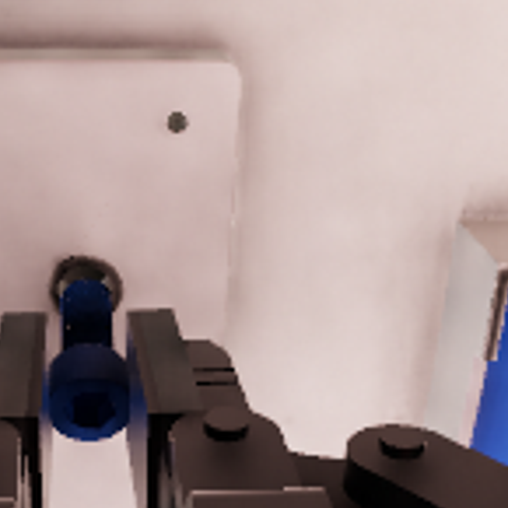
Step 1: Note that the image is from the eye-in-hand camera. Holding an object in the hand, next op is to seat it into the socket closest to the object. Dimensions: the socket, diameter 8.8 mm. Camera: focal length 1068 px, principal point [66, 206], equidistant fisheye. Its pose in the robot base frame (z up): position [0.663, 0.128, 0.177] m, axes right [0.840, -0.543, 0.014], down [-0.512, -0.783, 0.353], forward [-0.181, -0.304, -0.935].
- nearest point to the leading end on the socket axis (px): [85, 298]
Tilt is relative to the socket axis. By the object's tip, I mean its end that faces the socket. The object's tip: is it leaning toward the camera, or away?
toward
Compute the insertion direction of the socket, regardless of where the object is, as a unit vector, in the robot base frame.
[0.00, 0.00, -1.00]
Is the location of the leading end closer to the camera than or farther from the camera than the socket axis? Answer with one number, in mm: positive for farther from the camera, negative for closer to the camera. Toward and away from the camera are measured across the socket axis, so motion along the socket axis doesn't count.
-0.3
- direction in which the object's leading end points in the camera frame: [-0.01, -0.51, 0.86]
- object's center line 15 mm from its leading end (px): [87, 354]
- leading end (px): [85, 297]
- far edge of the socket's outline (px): [86, 313]
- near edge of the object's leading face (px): [84, 276]
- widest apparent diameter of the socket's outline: 53 px
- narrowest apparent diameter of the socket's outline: 48 px
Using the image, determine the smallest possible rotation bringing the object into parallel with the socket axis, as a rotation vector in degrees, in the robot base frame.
[-8, 6, 0]
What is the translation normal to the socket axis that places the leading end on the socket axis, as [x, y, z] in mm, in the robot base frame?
[-0.2, -0.2, 0.0]
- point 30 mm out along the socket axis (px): [91, 379]
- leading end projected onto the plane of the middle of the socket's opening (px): [85, 288]
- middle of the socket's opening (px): [84, 289]
